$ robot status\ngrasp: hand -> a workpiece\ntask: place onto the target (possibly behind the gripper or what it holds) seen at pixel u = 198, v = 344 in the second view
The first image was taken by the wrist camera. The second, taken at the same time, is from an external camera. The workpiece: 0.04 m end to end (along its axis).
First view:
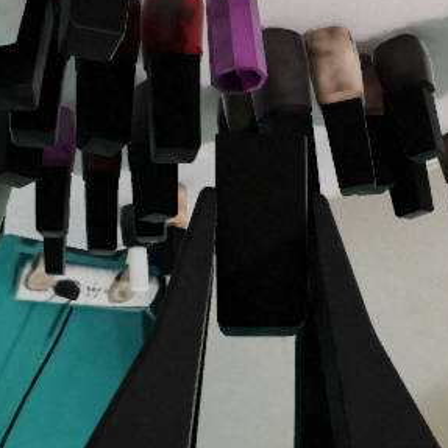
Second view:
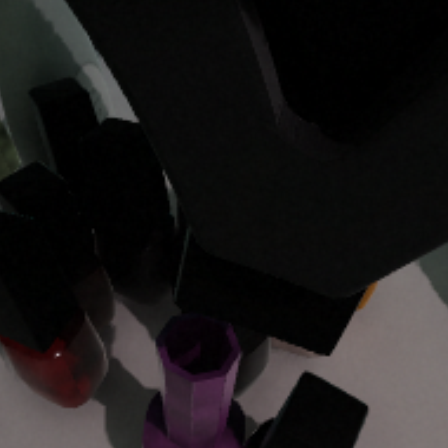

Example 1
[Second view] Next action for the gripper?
Tilt the workpiece's back end 7° left and 6° toward the camera, pivoting on its leading end. Shift the workpiece 8.6 mm left and 3.5 mm away from the camera. Then slide it straight on.
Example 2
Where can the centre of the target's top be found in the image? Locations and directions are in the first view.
(238, 80)
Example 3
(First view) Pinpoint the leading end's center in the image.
(259, 154)
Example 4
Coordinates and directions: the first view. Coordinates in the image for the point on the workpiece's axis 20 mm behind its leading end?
(260, 238)
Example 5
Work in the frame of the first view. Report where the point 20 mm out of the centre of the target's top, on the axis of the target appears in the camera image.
(245, 150)
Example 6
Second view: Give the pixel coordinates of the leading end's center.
(264, 274)
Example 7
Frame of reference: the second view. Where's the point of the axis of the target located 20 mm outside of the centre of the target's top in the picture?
(199, 270)
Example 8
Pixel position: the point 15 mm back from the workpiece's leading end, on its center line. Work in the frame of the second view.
(295, 179)
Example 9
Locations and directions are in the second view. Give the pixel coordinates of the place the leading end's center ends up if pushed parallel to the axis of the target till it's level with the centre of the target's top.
(245, 368)
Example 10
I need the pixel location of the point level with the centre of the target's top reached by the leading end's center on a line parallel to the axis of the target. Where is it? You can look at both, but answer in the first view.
(248, 62)
